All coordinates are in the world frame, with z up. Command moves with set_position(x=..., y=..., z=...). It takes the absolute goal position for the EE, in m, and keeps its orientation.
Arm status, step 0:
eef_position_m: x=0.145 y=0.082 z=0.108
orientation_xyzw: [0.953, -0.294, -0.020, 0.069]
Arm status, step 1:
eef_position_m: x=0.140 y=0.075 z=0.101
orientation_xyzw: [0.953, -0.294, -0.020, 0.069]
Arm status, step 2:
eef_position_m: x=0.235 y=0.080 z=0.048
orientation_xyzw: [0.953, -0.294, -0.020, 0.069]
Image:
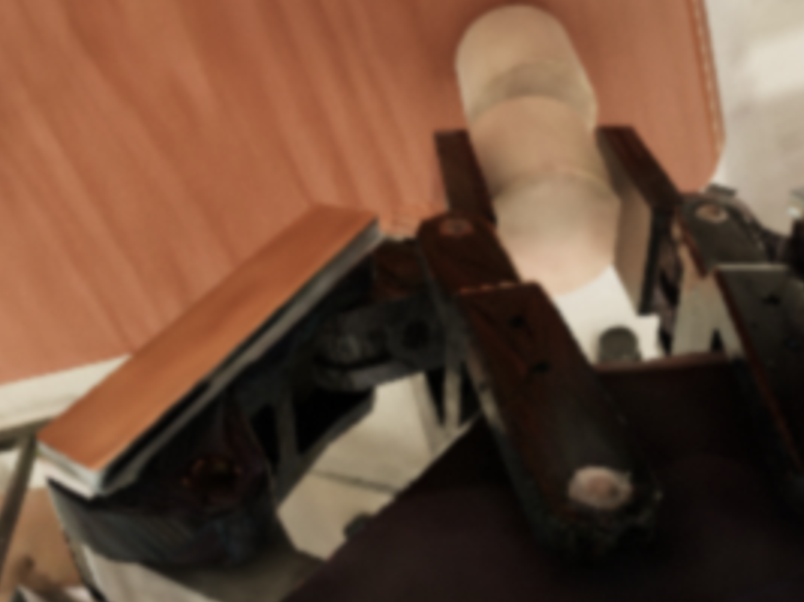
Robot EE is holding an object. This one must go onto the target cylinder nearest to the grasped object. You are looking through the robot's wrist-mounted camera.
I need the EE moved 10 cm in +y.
set_position(x=0.235, y=0.180, z=0.048)

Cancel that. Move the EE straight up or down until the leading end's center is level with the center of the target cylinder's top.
set_position(x=0.235, y=0.080, z=0.038)
